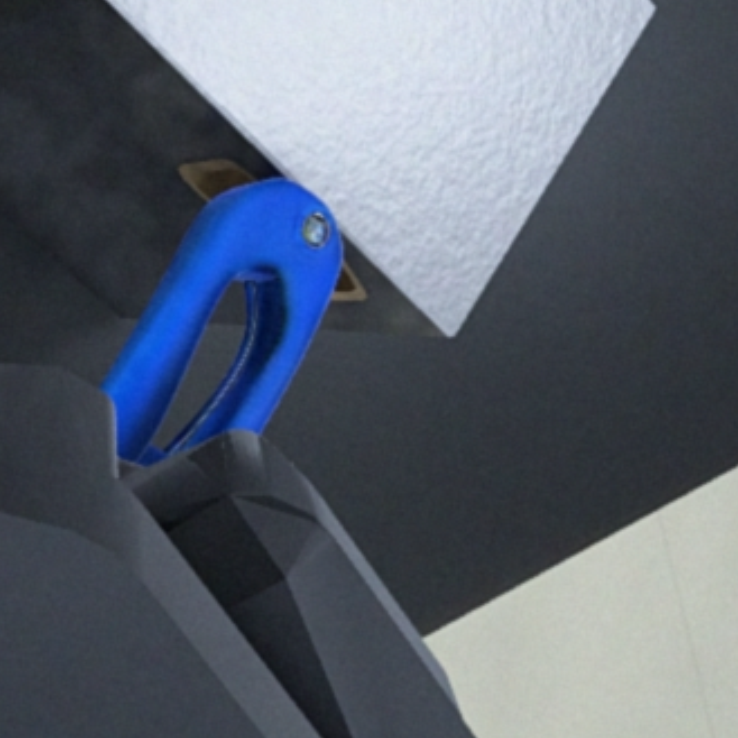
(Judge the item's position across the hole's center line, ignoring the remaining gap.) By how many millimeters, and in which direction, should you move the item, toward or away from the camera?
15.3 mm away from the camera
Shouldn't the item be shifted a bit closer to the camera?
No
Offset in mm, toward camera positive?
15.3 mm
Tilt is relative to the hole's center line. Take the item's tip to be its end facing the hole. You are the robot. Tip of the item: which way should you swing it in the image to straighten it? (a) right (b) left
a
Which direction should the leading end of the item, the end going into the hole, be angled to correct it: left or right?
right
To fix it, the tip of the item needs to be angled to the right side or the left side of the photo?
It needs to be angled to the right side.
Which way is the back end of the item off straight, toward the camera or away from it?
Toward the camera, by 6°.
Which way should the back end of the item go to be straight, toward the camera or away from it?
Away from the camera, by 6°.
